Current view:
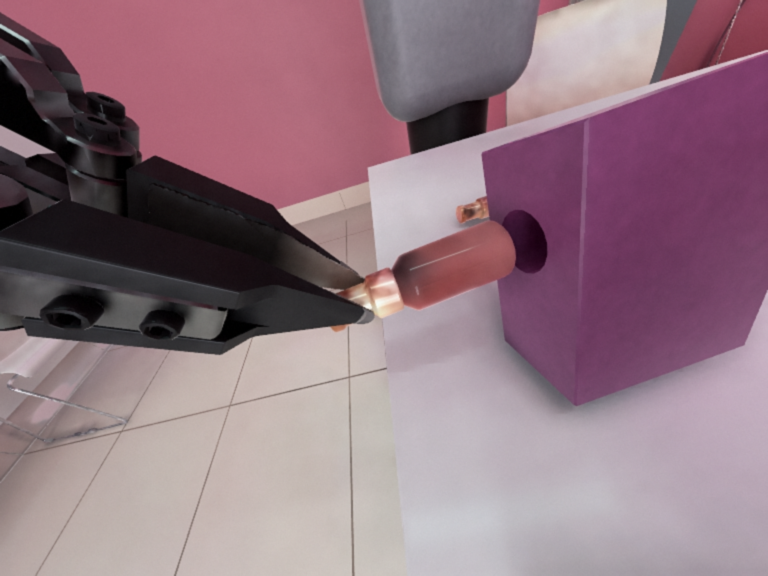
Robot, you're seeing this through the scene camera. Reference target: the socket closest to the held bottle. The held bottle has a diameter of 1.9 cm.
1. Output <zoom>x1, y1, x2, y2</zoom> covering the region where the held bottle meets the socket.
<zoom>300, 80, 620, 400</zoom>
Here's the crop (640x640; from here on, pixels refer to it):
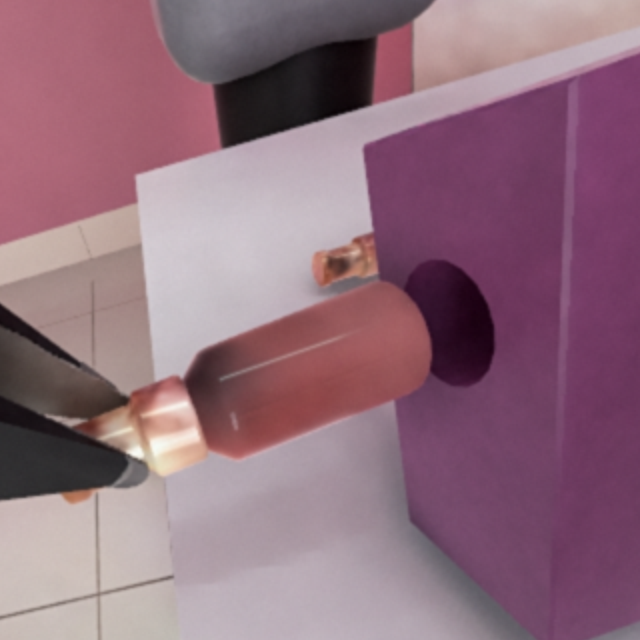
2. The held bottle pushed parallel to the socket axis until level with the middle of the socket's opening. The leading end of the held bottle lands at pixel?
x=427, y=323
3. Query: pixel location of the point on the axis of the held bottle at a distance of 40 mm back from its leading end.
x=166, y=424
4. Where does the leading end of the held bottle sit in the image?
x=397, y=334
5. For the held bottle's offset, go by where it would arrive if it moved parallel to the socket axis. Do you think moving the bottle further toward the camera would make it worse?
No
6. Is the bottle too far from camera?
Yes
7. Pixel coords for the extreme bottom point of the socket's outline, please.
x=466, y=387
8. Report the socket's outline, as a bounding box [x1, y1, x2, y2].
[402, 259, 494, 387]
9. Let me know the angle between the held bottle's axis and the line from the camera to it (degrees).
61°
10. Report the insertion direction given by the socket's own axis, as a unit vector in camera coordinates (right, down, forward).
[0.94, -0.34, 0.00]
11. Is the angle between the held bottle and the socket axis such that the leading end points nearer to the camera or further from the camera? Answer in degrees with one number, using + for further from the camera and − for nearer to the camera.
0
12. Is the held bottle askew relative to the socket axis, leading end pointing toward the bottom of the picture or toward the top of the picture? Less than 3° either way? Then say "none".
none
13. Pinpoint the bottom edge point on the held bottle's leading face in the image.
x=419, y=388
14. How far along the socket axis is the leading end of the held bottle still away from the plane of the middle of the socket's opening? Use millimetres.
5.0 mm
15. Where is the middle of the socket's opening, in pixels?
x=443, y=325
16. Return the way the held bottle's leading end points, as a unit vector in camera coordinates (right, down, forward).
[0.93, -0.36, 0.01]
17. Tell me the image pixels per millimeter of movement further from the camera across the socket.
4.2
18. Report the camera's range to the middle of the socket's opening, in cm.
8.3 cm
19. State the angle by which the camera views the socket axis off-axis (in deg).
57°
